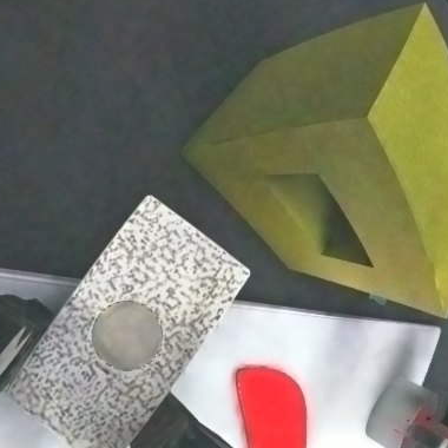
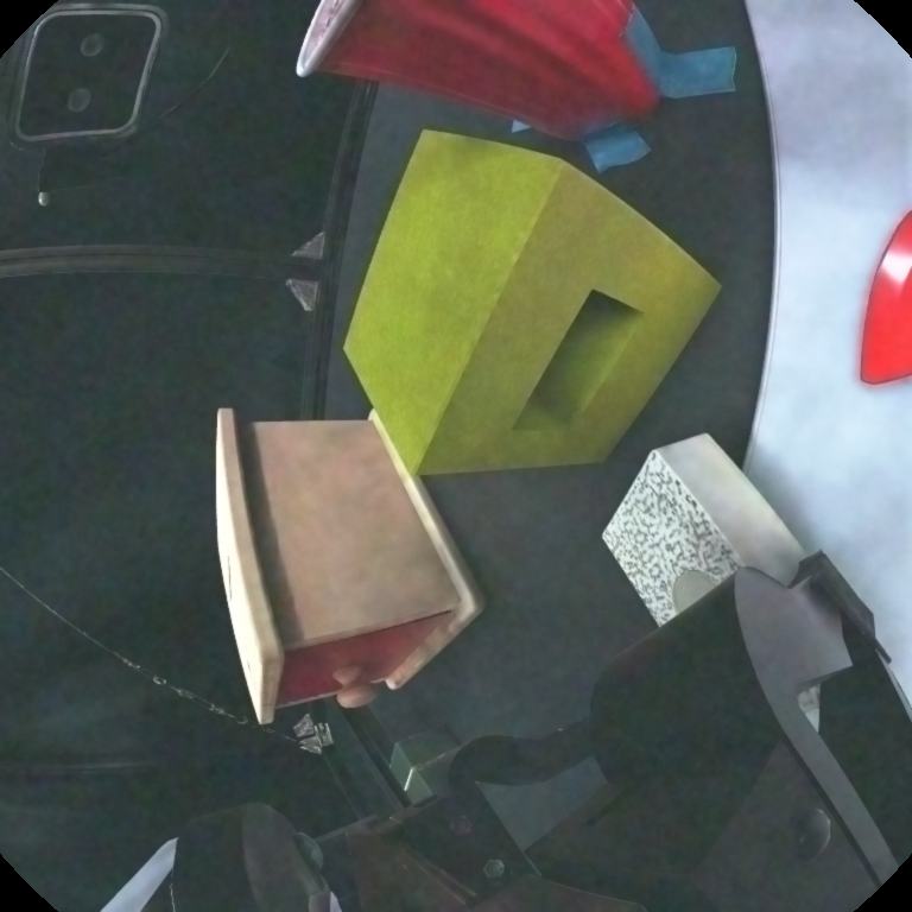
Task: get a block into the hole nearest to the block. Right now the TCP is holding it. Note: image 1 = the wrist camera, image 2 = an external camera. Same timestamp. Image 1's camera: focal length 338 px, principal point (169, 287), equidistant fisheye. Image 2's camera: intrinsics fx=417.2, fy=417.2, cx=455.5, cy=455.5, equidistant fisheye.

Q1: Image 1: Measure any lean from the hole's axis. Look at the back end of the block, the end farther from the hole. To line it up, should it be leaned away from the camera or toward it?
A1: Away
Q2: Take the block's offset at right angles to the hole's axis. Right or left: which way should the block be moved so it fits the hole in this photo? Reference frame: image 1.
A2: right
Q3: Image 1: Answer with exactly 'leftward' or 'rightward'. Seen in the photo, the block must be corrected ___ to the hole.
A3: rightward
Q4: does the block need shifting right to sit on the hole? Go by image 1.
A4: yes
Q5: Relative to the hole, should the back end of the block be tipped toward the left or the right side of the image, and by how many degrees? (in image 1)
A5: Toward the left side, 2 degrees
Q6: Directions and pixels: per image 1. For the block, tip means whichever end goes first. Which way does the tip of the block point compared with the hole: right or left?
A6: Left
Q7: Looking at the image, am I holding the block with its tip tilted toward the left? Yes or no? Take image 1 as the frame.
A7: Yes
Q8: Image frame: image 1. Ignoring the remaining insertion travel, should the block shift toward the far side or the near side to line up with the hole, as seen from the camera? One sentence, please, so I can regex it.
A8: It should shift toward the near side.
